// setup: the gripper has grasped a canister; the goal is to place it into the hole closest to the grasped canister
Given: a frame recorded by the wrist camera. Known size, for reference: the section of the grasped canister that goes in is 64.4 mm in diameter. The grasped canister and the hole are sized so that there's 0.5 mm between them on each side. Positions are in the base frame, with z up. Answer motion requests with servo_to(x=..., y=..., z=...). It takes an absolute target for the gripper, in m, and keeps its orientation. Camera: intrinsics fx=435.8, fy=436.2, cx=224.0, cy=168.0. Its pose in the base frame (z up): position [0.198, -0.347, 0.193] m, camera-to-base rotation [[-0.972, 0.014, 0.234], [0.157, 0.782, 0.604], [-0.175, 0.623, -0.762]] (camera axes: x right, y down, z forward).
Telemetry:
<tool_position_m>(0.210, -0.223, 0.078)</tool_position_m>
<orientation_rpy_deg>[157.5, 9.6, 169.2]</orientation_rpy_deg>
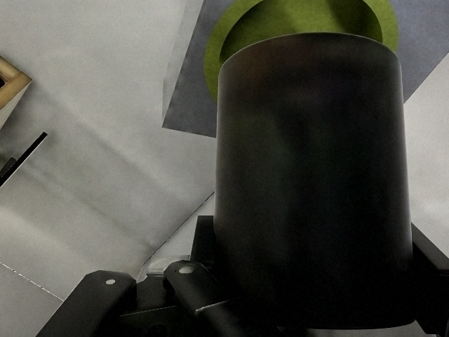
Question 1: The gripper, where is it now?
(0.210, -0.223, 0.078)
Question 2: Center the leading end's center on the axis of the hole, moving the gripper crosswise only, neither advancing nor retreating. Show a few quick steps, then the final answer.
Now at (0.210, -0.223, 0.078)
Move by (0.000, 0.008, -0.002)
x: 0.210 + 0.000 = 0.210
y: -0.223 + 0.008 = -0.215
z: 0.078 - 0.002 = 0.076
Answer: servo_to(x=0.210, y=-0.215, z=0.076)
